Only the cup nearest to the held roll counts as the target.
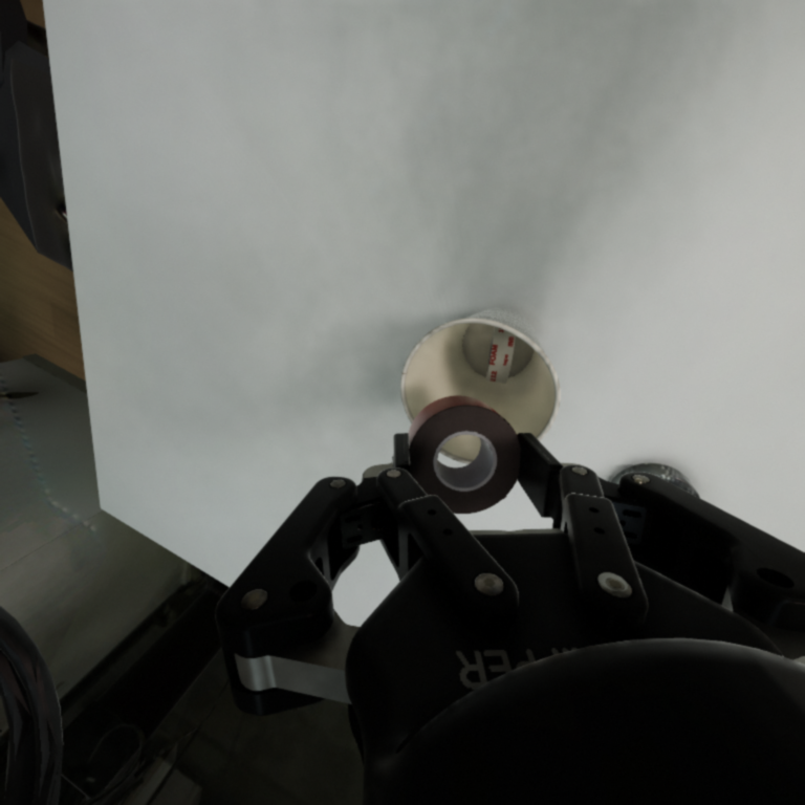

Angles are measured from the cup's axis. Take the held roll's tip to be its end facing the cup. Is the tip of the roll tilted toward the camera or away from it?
away

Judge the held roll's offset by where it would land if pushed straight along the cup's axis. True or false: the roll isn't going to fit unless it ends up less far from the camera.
True

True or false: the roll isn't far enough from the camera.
False

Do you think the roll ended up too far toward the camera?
No

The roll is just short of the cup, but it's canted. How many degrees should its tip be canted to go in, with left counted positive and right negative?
-15°
